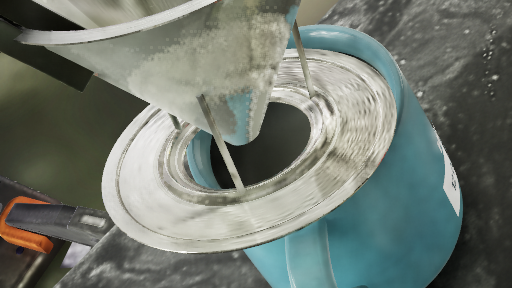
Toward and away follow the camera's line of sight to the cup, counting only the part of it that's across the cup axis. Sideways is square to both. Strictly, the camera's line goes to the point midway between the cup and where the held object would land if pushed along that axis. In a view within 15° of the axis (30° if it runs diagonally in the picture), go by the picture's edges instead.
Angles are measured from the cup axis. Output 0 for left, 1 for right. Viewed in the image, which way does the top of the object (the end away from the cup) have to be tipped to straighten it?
0
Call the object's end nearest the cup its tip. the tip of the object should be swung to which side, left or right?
right
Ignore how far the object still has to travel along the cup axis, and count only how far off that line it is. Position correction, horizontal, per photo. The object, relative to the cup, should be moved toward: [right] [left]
Right
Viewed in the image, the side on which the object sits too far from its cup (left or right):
Left
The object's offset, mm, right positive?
-18 mm
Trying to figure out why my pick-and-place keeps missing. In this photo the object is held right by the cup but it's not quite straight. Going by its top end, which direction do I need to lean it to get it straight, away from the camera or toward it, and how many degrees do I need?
Toward the camera, 11.7°
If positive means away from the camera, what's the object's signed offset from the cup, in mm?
-19 mm
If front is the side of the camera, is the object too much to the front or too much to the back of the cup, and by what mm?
Too much to the front, 19 mm.
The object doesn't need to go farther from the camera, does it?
Yes, it does.
